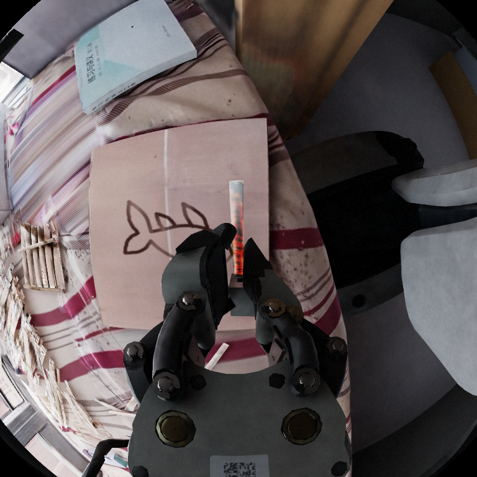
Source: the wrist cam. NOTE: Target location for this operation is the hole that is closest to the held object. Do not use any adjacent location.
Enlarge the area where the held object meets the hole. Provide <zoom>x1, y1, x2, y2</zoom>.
<zoom>180, 200, 280, 300</zoom>
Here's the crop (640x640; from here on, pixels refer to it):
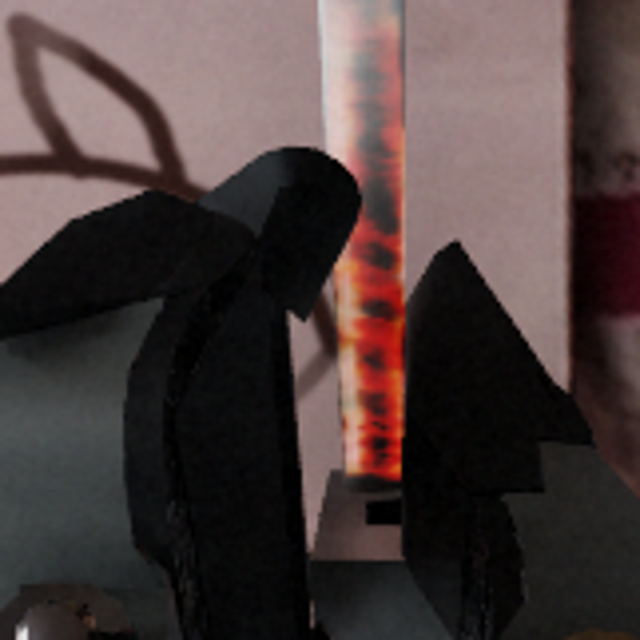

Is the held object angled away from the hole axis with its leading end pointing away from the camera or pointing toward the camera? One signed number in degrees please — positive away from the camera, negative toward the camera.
20

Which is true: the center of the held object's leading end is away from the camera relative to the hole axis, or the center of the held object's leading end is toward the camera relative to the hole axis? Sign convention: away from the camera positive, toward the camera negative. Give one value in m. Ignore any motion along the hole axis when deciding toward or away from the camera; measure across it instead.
0.002

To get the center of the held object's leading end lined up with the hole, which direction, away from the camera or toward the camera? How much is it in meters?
Toward, 0.002 m
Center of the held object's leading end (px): [374, 489]
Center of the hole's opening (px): [408, 511]
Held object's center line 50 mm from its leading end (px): [363, 113]
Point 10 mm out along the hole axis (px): [405, 430]
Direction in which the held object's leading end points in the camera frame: [0.02, 0.74, 0.68]
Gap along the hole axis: 0.002 m
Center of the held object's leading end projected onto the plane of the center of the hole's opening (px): [375, 500]
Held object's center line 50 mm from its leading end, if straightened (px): [351, 29]
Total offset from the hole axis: 0.004 m
